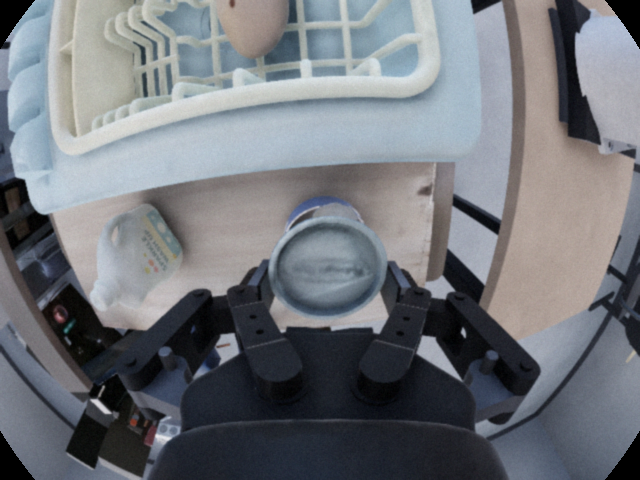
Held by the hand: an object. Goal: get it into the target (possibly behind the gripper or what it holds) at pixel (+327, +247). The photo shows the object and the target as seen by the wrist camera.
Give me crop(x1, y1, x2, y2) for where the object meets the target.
crop(220, 170, 410, 360)
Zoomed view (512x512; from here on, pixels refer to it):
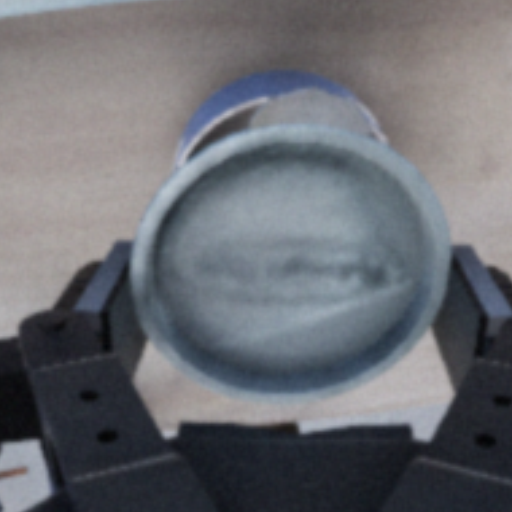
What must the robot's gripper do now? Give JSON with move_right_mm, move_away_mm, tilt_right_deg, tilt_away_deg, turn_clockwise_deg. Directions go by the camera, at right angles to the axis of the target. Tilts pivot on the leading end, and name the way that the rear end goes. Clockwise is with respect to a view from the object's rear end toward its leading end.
{"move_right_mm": 1.9, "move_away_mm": 5.4, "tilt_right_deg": -1, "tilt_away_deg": 1, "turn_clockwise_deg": 0}
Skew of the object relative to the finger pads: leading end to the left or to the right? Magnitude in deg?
6 degrees left
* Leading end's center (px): (290, 261)
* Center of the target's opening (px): (288, 209)
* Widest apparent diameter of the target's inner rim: 230 px
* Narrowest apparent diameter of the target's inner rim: 203 px
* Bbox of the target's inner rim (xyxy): [174, 100, 401, 304]
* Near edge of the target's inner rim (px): (268, 100)
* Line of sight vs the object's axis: 30 degrees
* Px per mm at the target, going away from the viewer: 3.5
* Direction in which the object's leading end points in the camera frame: [-0.08, -0.40, 0.91]
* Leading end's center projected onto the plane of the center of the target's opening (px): (278, 192)
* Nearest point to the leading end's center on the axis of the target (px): (302, 281)
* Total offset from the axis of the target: 5.7 mm
